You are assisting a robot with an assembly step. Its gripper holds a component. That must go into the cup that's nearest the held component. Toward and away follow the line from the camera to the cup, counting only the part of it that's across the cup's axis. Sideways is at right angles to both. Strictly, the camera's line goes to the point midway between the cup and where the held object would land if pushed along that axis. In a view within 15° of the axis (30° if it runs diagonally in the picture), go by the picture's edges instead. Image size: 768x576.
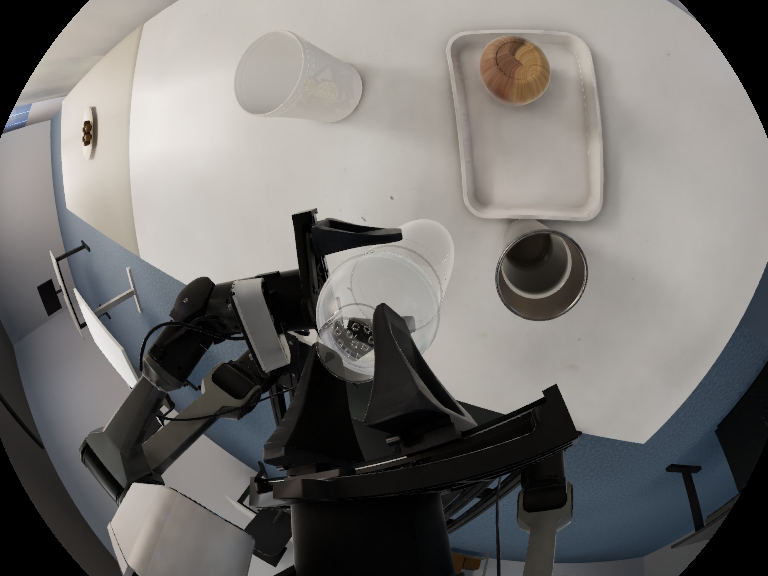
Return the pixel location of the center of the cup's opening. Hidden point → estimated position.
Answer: [394, 291]

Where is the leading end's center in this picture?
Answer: [384, 304]

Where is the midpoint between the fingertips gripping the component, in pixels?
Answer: [355, 334]

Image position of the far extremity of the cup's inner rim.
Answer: [373, 321]

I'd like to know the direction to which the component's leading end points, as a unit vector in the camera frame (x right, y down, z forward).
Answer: [0.24, -0.27, 0.93]

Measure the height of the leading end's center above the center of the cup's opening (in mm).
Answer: 37.1

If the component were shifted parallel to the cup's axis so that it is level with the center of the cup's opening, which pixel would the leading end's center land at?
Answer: [398, 284]

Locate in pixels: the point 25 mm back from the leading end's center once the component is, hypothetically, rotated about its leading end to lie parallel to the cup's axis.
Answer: [372, 321]

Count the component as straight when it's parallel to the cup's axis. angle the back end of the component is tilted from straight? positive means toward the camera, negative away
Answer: +10.9°

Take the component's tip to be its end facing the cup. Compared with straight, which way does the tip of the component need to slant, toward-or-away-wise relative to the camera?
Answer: Toward the camera

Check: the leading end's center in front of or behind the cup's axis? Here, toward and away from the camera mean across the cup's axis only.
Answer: In front
